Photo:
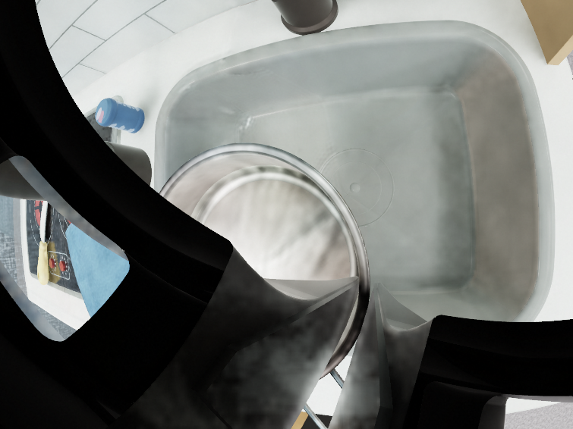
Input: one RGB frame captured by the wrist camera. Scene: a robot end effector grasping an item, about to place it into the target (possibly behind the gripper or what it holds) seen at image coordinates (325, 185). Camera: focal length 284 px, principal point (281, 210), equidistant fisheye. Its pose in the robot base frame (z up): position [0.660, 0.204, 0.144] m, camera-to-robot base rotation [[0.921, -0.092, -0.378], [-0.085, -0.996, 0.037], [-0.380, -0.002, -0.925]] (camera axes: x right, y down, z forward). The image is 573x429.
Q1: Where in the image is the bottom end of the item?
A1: (265, 264)
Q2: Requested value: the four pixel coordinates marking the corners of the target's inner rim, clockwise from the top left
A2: (165, 90), (503, 29), (532, 334), (171, 316)
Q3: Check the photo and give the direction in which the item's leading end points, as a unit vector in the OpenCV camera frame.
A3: [0.39, 0.00, 0.92]
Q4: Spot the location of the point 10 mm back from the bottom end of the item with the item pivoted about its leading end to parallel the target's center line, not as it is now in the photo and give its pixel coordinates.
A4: (255, 268)
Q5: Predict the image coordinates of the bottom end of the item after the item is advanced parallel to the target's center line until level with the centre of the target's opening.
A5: (284, 257)
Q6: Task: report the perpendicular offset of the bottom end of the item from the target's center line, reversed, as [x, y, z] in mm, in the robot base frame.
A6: [25.6, 35.0, 0.0]
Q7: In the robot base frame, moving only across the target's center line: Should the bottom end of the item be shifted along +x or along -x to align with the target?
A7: +x
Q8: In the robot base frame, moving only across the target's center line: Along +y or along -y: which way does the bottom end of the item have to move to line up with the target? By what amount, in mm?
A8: +y, 35.0 mm
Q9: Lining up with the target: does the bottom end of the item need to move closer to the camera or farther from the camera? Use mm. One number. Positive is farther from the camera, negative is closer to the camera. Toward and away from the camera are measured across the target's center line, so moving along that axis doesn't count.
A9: -26.9
